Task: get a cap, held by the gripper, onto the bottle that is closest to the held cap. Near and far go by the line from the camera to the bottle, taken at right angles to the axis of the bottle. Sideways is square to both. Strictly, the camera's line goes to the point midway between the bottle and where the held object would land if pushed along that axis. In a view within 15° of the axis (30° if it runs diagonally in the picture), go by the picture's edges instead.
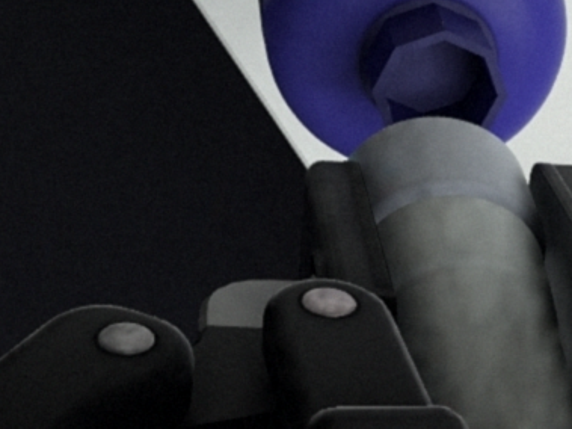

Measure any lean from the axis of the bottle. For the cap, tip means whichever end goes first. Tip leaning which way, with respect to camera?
Toward the camera.

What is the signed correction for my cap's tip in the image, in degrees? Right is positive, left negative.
-3°

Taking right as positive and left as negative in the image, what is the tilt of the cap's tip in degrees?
3°

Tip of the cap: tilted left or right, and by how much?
Right by 3°

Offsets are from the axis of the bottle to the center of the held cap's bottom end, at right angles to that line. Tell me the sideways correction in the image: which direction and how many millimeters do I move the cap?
Right, 6 mm

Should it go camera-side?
Yes.

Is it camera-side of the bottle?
No.

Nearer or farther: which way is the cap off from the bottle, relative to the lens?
Farther
